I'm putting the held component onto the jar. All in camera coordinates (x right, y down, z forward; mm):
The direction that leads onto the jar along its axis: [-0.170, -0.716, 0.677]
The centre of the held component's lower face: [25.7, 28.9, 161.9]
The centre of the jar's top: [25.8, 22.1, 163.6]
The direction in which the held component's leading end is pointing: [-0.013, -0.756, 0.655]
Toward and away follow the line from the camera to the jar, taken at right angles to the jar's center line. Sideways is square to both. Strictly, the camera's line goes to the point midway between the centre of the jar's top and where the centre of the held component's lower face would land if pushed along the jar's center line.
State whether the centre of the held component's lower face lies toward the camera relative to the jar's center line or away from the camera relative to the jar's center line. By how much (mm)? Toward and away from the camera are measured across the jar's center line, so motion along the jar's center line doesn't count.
Away, 2.9 mm

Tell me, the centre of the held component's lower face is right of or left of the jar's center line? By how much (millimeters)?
Left, 2.0 mm

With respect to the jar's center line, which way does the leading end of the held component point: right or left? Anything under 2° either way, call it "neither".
Right
